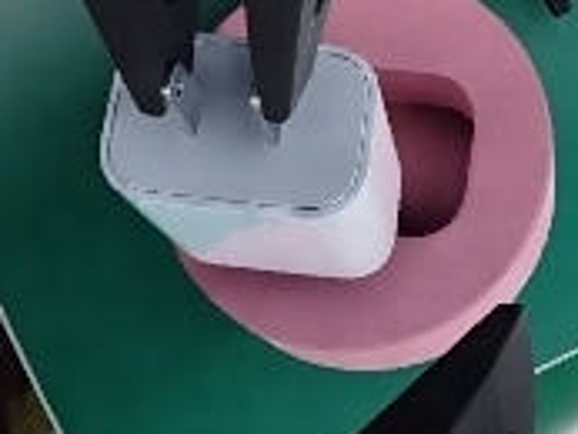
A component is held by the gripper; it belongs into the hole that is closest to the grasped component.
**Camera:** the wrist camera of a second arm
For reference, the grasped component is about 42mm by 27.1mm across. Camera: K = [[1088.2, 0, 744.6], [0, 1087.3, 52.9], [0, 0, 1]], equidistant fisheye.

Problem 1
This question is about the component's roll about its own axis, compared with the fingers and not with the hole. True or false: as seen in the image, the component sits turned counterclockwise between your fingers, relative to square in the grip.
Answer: True
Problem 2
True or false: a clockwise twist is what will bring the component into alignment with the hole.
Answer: True
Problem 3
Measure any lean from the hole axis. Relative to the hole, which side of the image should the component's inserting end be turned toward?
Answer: Right
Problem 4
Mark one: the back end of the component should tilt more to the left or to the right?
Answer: left
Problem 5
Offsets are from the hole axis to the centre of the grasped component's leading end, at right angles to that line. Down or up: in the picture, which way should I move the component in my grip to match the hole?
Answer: up
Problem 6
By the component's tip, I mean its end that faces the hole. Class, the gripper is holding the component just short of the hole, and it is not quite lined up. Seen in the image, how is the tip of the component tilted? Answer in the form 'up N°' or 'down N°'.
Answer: up 2°
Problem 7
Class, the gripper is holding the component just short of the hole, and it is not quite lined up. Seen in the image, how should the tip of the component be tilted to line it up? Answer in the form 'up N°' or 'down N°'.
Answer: down 2°
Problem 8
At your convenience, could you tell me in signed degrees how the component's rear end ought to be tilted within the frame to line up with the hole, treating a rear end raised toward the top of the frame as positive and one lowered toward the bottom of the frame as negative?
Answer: +2°
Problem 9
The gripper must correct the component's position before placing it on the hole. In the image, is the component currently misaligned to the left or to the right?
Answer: To the left
